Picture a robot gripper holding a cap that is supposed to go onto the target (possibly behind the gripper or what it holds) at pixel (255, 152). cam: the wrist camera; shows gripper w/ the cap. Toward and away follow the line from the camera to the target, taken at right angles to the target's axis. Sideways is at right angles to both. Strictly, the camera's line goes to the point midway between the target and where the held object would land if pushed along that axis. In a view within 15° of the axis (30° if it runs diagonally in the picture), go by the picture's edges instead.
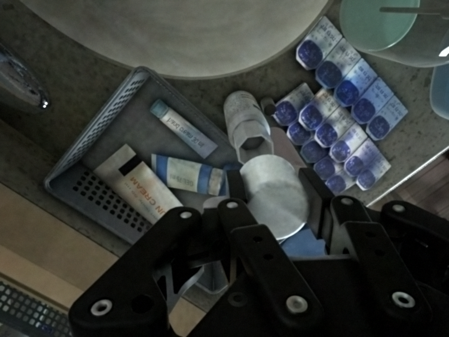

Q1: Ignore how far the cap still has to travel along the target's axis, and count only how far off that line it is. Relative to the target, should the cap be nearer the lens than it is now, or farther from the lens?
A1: Farther
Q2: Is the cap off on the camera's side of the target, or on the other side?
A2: the camera's side
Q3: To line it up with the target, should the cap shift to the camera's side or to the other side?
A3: the other side
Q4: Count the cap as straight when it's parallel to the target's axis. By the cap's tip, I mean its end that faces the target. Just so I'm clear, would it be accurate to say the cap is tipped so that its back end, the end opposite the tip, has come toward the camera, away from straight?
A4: Yes
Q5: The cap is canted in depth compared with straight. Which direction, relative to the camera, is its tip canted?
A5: Away from the camera
